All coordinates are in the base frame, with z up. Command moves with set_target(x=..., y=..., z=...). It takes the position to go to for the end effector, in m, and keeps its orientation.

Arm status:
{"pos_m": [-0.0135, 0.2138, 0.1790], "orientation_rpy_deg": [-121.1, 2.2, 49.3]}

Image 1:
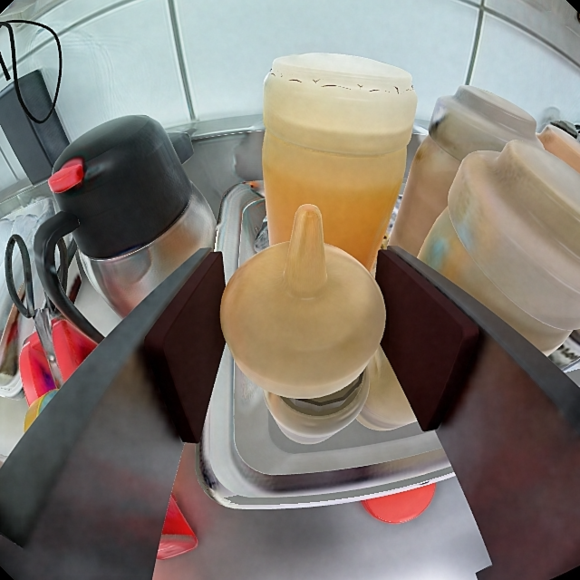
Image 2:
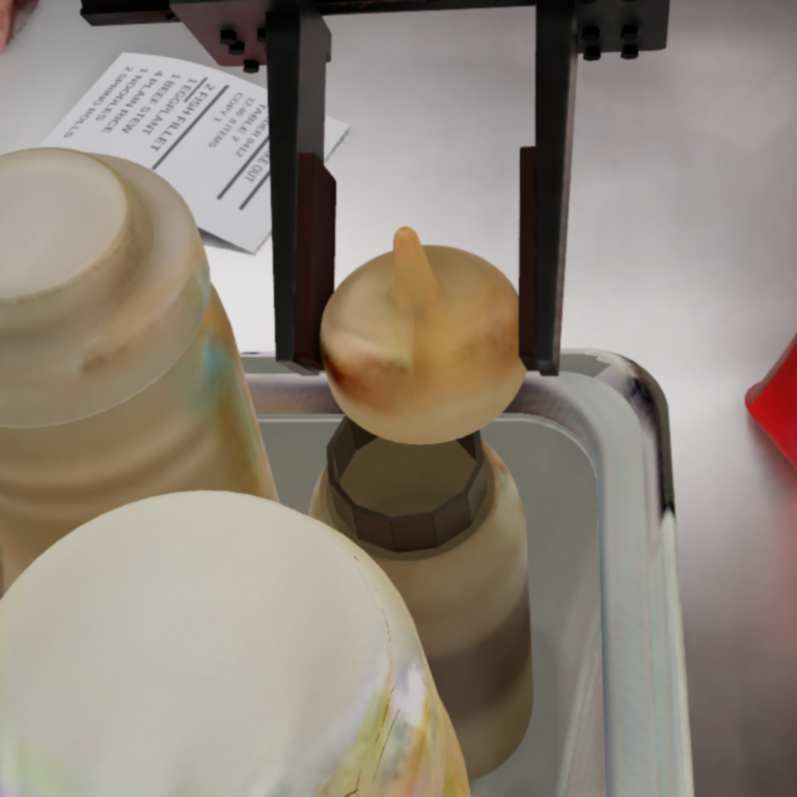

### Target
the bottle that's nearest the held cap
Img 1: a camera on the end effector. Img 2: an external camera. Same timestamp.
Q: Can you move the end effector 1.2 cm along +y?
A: set_target(x=-0.0135, y=0.2258, z=0.1790)

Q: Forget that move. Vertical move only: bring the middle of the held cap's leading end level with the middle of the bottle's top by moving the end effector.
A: set_target(x=-0.0135, y=0.2138, z=0.1468)
